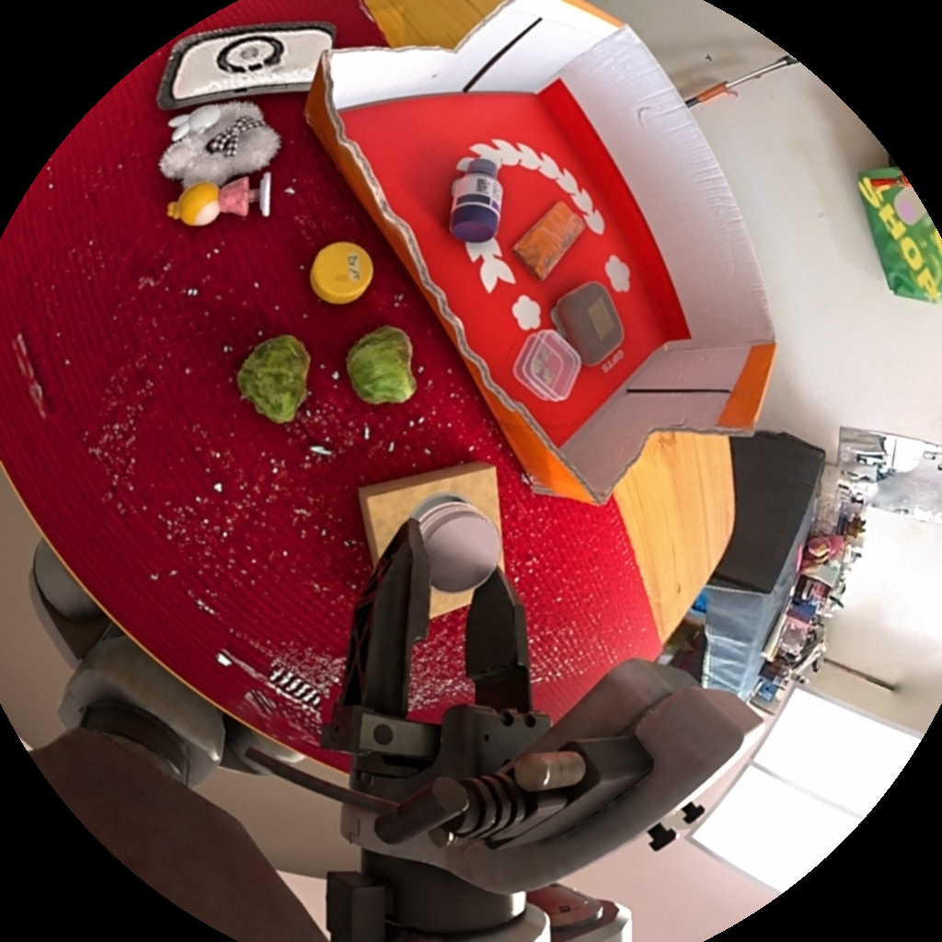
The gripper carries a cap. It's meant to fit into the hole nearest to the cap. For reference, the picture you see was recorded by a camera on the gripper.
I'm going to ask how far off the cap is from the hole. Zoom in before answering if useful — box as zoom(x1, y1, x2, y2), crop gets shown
zoom(320, 400, 550, 630)
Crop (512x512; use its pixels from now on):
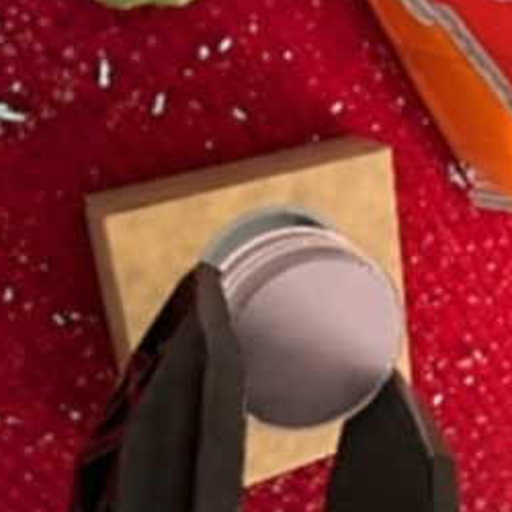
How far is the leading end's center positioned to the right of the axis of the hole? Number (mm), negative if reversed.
-13.5
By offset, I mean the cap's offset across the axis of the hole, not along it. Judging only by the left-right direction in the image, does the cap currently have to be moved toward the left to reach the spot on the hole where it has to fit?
No
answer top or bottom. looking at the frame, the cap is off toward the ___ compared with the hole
top
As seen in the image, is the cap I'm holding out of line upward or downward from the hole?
upward
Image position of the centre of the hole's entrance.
(274, 293)
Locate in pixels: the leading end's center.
(288, 317)
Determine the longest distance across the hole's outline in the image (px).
167 px
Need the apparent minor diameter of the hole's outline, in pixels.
143 px
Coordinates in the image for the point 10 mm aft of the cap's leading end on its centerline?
(308, 339)
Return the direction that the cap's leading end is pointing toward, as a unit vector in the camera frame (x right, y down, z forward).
[-0.42, -0.24, 0.88]
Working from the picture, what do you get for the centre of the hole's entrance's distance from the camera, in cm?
19.8 cm
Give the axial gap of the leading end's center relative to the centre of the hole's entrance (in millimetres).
36.1 mm
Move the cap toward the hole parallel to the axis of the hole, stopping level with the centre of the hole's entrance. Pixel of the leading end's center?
(221, 266)
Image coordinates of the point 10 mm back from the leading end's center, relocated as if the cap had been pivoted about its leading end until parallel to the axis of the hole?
(311, 335)
